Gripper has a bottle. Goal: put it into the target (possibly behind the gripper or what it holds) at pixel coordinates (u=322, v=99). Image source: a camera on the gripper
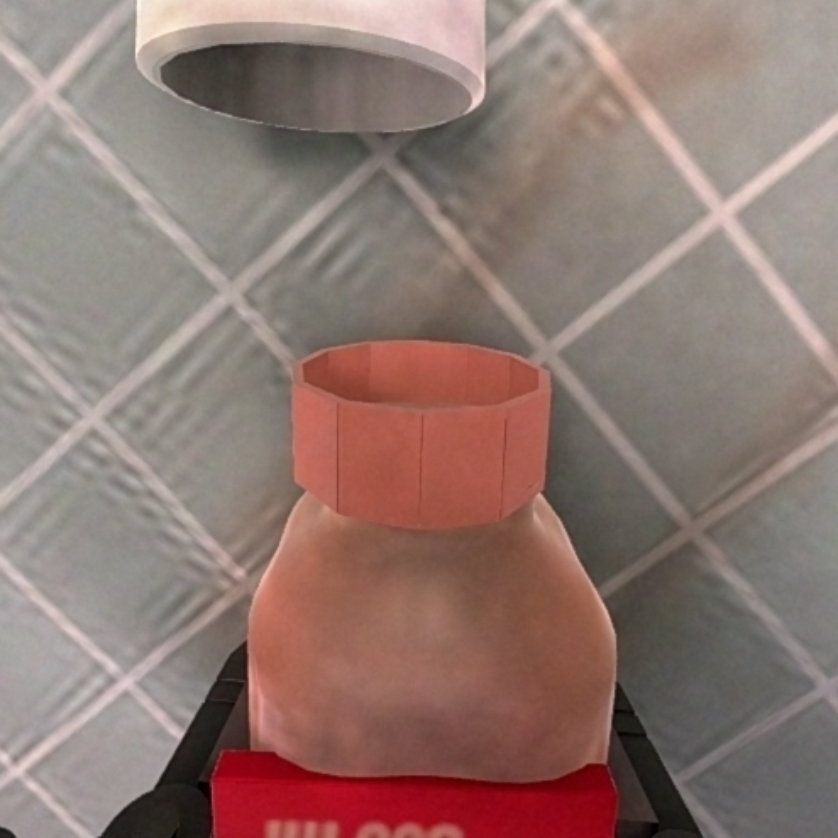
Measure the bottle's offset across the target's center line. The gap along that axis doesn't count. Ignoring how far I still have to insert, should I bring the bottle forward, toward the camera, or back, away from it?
I should bring it back.
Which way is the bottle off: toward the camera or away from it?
Toward the camera, 1.5 mm.
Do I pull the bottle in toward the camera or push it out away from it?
Push it out away from the camera, 1.5 mm.
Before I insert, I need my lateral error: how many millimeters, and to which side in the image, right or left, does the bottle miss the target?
14.1 mm, right
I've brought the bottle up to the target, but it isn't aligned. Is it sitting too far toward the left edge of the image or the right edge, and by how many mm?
The right edge, 14.1 mm
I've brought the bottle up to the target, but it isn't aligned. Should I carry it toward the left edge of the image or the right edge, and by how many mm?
The left edge, 14.1 mm
